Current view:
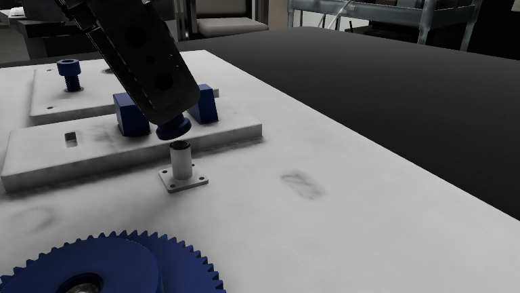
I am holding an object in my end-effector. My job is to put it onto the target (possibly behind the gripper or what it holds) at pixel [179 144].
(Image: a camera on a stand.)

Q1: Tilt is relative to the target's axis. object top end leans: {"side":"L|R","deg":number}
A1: {"side":"L","deg":16.2}
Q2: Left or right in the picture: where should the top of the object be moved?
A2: Right
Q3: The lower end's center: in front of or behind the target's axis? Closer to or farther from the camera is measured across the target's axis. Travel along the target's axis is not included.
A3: Behind
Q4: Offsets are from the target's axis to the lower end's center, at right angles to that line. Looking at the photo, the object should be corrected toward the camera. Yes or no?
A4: Yes
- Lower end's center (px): [175, 132]
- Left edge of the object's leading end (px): [158, 138]
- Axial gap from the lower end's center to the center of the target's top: 4.5 mm
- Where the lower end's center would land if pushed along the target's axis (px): [176, 141]
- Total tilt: 16.5 degrees
